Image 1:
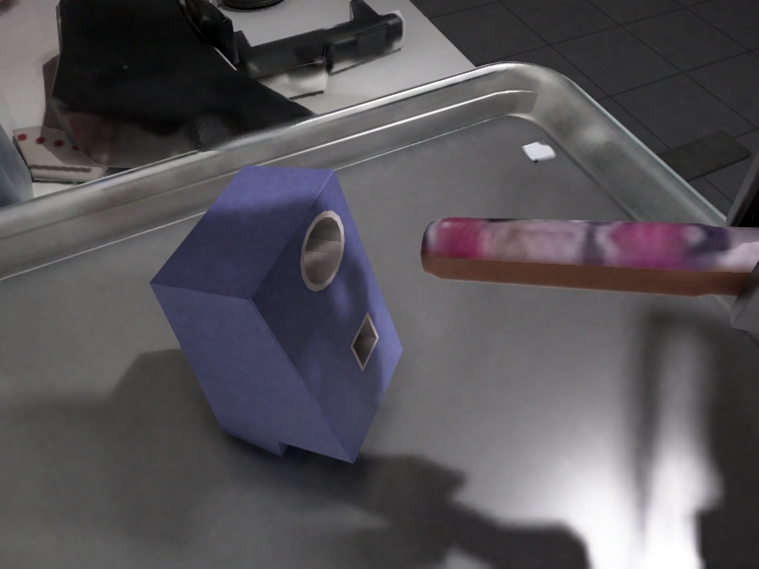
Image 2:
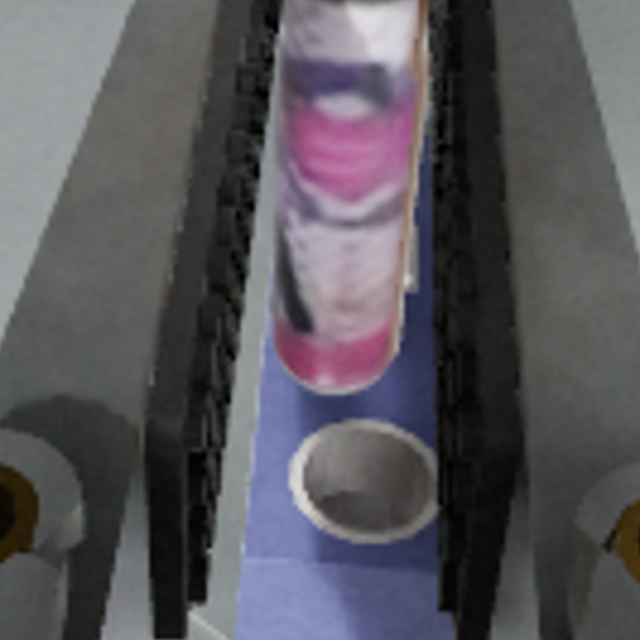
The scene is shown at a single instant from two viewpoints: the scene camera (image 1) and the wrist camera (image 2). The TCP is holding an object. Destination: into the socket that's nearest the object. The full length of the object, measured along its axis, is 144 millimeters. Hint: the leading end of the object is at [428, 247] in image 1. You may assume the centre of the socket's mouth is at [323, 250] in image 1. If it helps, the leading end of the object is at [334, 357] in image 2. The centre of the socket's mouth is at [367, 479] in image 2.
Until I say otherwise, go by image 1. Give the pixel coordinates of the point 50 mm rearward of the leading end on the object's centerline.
[653, 257]
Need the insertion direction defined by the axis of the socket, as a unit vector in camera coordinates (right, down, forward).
[-0.89, -0.12, 0.43]
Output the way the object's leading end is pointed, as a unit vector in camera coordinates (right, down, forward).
[-0.91, -0.07, 0.41]
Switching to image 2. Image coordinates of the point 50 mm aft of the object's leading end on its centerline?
[350, 101]
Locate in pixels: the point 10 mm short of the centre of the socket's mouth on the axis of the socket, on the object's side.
[375, 442]
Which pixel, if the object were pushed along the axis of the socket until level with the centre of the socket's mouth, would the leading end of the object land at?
[317, 458]
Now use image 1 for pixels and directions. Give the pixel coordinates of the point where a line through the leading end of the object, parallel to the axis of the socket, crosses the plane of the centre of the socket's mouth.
[338, 238]
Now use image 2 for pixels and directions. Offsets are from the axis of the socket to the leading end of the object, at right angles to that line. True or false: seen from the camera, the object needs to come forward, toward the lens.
True
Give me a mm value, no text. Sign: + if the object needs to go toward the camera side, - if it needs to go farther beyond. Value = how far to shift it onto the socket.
1.7
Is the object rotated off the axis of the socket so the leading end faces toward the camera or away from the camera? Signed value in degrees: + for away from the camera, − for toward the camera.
+1.2
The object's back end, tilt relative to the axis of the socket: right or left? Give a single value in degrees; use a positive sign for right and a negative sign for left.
-3.2
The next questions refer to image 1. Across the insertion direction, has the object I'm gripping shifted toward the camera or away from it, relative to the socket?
It has shifted away from the camera.
